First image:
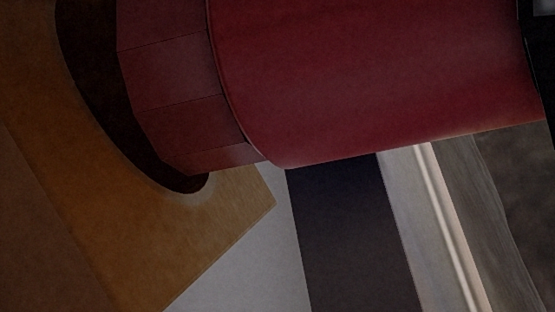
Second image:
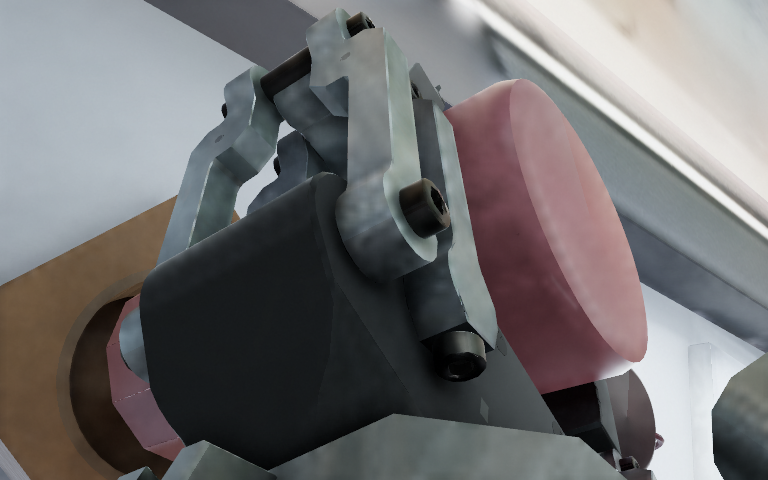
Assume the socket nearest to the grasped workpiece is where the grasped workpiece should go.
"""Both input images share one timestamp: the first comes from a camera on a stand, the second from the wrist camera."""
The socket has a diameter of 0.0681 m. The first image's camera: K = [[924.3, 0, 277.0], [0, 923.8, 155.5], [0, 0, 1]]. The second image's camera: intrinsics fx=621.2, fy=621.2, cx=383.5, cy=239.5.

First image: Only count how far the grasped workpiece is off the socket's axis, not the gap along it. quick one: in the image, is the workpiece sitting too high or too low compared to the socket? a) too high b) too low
b
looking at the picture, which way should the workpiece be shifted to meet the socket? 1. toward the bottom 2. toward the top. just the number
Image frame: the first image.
2
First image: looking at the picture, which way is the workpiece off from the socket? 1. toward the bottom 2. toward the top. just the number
1
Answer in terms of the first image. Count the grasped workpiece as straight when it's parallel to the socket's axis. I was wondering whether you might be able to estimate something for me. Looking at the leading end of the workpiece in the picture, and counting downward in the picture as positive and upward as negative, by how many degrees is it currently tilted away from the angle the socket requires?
-17°
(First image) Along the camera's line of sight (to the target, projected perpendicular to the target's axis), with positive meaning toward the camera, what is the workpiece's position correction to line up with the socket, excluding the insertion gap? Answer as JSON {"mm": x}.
{"mm": 0.7}
